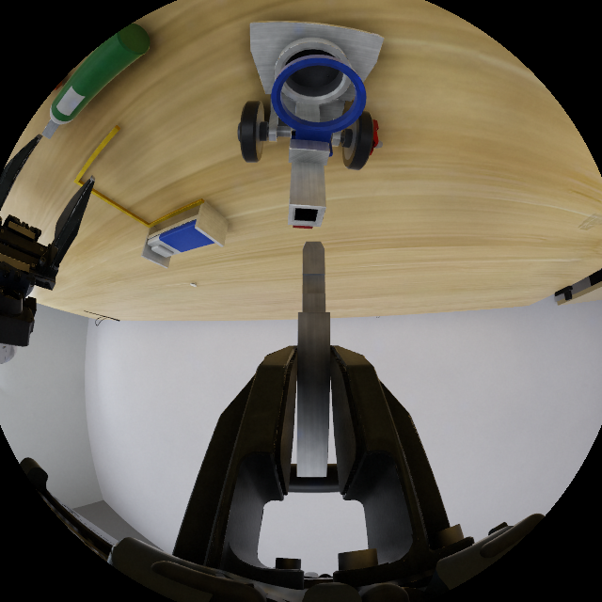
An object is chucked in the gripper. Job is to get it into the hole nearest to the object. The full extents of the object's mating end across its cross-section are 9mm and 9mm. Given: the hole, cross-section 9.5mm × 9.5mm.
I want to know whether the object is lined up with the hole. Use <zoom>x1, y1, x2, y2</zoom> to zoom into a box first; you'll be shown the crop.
<zoom>250, 190, 390, 330</zoom>
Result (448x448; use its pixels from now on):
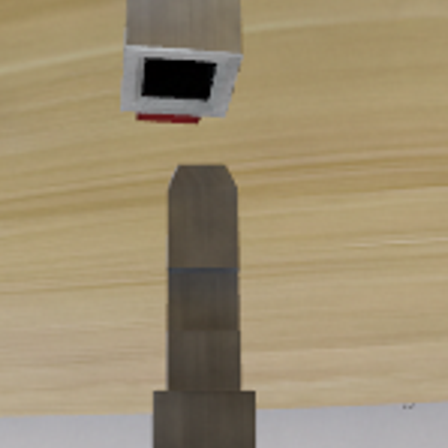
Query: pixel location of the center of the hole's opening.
[178, 85]
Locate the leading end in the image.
[201, 173]
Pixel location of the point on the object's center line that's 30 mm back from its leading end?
[203, 394]
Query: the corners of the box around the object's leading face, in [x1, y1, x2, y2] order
[174, 161, 229, 184]
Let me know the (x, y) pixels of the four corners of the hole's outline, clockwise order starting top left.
[142, 59], [222, 65], [211, 108], [137, 104]
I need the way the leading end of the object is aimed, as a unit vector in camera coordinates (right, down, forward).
[0.01, -0.98, 0.20]
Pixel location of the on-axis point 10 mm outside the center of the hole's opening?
[177, 148]
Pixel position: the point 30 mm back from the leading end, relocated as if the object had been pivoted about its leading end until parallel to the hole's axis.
[201, 392]
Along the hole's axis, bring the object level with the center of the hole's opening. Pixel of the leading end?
[201, 112]
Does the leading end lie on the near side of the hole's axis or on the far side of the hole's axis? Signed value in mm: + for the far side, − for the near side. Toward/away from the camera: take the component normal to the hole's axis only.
+7
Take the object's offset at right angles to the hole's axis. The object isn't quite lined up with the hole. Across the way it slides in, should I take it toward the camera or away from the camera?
toward
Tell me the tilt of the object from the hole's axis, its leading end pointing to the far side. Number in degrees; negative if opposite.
-3
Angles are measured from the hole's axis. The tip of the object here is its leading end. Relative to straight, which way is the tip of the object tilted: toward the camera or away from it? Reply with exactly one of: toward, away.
toward
